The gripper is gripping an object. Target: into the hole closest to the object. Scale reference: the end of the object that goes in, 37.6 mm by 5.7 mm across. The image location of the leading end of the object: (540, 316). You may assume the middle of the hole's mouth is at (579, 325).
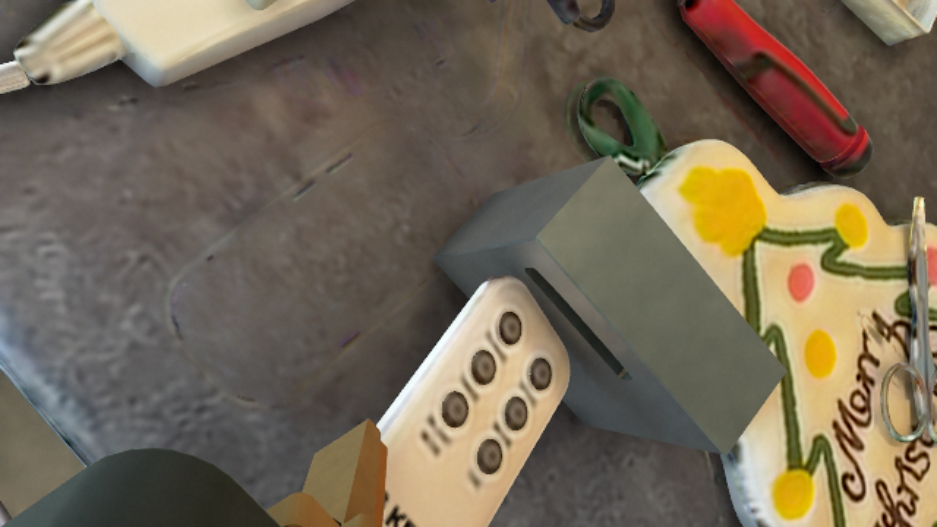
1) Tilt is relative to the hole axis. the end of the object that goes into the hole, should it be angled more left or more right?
right
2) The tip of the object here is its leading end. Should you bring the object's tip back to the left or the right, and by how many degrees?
The right, 6.4°
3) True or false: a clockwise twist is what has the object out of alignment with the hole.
True
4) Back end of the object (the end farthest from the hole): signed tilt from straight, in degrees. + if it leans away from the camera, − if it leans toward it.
-16.1°
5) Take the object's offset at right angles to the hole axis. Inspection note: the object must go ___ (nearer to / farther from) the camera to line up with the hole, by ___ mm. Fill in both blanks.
Nearer to, 8.9 mm
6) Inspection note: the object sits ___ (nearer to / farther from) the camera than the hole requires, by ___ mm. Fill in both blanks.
Farther from, 8.9 mm
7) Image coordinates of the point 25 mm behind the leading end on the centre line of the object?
(492, 388)
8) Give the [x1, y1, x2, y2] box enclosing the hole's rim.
[525, 268, 631, 380]
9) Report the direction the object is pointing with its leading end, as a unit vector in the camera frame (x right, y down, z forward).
[0.50, -0.64, 0.58]
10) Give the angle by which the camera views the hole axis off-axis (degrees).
69.1
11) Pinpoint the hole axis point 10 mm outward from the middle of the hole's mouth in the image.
(554, 355)
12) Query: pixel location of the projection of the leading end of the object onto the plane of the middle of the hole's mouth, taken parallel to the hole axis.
(544, 311)
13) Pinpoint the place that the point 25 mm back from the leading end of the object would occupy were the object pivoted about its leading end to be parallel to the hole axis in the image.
(476, 389)
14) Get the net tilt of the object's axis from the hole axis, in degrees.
17.2
